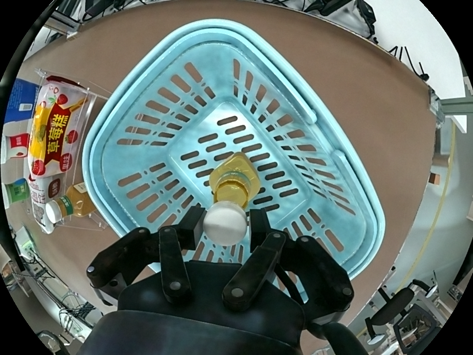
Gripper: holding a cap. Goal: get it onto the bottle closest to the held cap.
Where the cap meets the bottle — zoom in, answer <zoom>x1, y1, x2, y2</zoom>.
<zoom>170, 160, 290, 280</zoom>
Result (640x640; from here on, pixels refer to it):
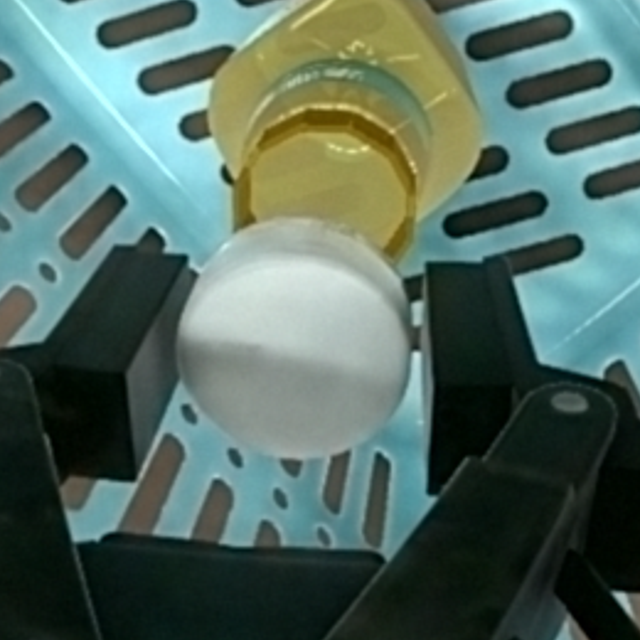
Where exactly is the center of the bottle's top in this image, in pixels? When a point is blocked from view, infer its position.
[322, 214]
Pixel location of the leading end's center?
[301, 319]
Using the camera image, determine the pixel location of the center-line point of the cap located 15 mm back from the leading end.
[292, 359]
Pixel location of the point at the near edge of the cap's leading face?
[325, 218]
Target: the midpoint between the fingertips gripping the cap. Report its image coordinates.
[308, 296]
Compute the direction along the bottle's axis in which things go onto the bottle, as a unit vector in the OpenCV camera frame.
[0.05, -0.20, 0.98]
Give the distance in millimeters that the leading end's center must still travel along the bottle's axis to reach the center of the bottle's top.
5 mm
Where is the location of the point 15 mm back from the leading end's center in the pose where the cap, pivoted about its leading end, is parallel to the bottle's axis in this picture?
[292, 358]
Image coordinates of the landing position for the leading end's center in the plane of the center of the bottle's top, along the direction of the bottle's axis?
[304, 307]
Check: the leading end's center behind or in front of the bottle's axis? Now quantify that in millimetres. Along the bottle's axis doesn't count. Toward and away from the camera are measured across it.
behind, 18 mm
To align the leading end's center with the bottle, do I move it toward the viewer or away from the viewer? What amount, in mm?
toward, 18 mm
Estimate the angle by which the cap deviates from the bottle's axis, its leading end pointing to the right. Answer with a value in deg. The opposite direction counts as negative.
0
